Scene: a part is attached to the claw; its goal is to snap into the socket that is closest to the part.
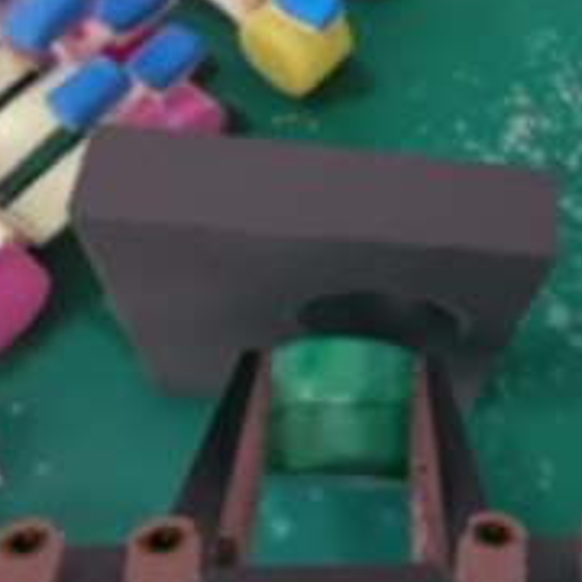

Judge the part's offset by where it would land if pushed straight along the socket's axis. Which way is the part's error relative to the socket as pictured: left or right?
Left

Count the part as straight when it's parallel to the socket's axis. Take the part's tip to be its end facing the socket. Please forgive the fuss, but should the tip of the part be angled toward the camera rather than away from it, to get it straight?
No

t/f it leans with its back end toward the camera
false
